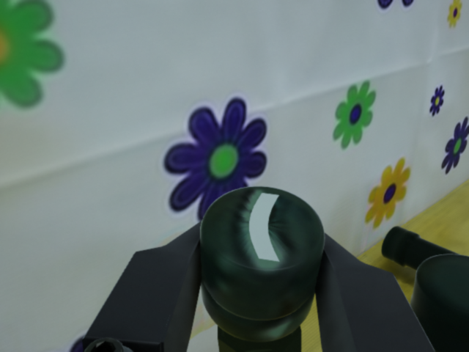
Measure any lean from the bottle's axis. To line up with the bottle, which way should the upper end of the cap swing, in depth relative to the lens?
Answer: Away from the lens

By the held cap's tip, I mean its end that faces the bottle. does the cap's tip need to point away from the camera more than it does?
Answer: no

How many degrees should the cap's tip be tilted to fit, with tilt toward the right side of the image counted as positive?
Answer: 5.1°

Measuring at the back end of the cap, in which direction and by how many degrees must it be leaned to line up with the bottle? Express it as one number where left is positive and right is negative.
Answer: +5.1°

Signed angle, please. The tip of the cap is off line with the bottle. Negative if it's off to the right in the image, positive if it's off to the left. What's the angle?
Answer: 5.1°
